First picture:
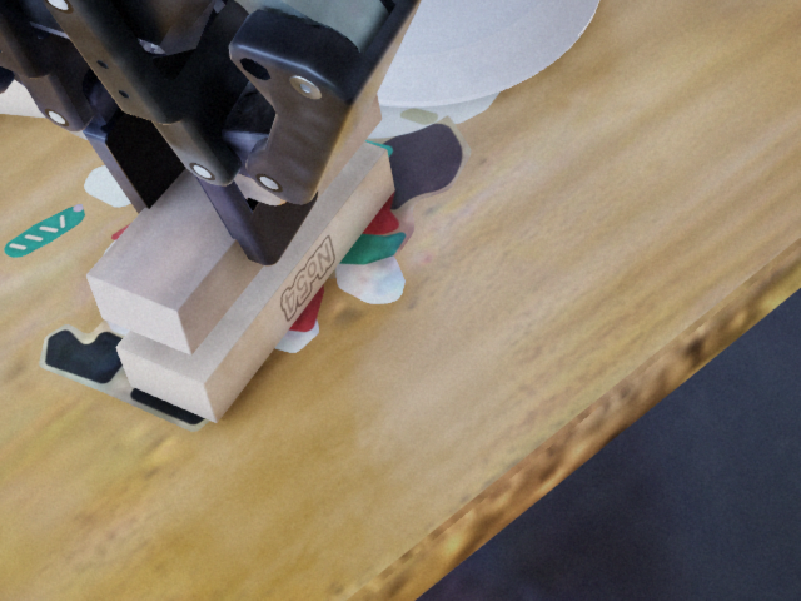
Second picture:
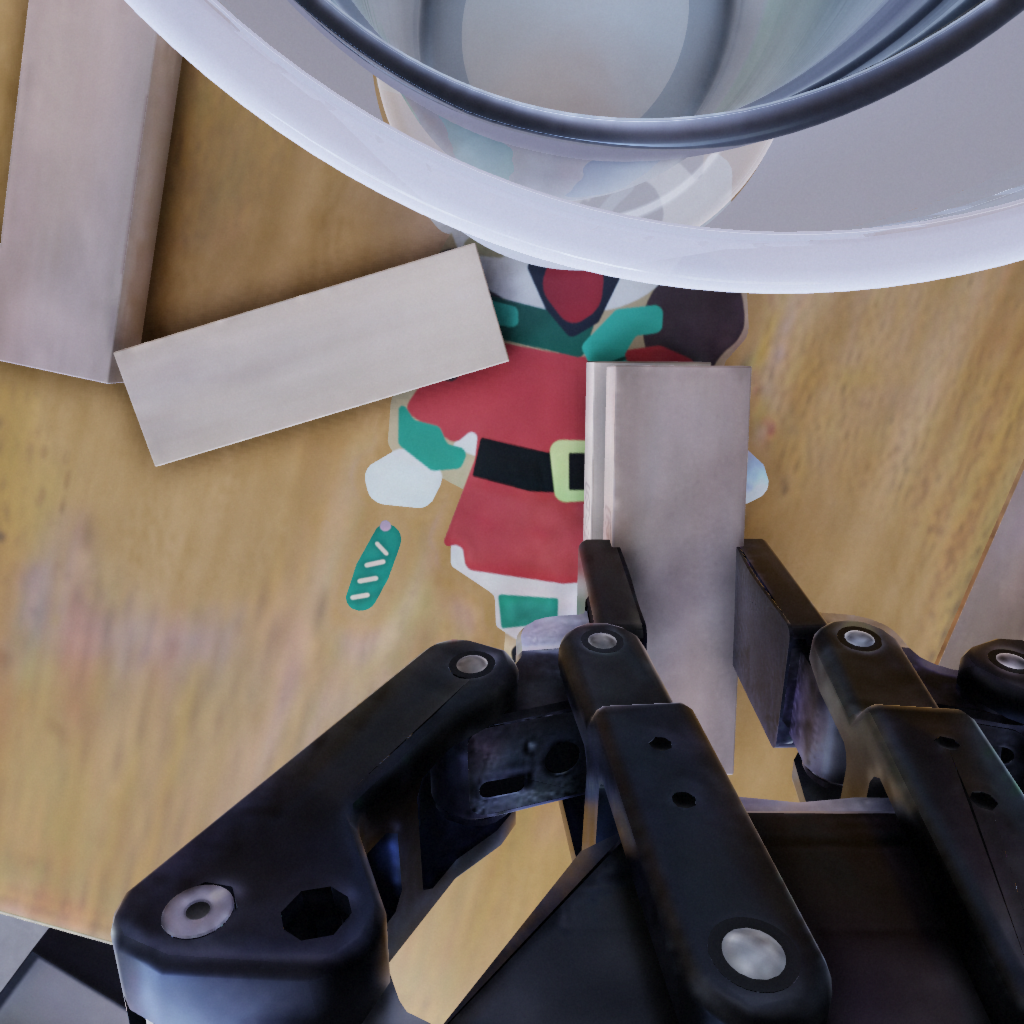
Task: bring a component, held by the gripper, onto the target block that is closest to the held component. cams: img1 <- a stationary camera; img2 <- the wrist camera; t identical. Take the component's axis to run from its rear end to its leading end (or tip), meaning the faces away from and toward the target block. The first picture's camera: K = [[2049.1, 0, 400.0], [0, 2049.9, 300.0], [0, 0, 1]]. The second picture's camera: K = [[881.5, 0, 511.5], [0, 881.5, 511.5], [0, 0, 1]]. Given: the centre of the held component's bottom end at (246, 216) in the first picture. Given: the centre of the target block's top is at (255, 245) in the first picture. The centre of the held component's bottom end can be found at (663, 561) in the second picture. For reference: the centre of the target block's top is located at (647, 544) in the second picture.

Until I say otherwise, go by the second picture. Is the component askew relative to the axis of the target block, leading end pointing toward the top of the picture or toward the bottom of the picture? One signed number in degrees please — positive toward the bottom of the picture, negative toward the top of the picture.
1

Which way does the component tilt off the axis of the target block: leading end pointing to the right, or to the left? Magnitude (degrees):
right, 1 deg

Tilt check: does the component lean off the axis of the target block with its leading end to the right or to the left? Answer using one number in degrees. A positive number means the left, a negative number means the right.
-1

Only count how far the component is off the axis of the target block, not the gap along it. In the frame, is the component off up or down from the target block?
down

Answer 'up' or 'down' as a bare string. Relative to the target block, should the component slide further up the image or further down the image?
up

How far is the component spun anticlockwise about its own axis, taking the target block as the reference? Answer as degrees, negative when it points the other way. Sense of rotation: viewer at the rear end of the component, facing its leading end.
0

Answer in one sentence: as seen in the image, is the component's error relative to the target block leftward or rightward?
Its error is rightward.

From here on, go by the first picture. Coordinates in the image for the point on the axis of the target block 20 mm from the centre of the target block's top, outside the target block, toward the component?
(237, 185)

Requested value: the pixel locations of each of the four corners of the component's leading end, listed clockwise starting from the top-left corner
(296, 90), (383, 119), (191, 356), (101, 319)

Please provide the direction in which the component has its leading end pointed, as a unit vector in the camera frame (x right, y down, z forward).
[0.14, 0.65, 0.75]

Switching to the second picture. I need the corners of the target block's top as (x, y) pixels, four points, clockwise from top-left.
(592, 359), (713, 360), (697, 715), (584, 715)

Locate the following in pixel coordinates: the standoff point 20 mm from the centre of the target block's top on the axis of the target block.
(665, 566)

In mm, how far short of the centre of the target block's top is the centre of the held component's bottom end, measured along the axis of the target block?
11.5 mm

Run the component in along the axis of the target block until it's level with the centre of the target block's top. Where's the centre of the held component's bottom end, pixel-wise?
(652, 549)

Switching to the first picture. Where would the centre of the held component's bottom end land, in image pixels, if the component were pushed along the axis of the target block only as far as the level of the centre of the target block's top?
(256, 250)
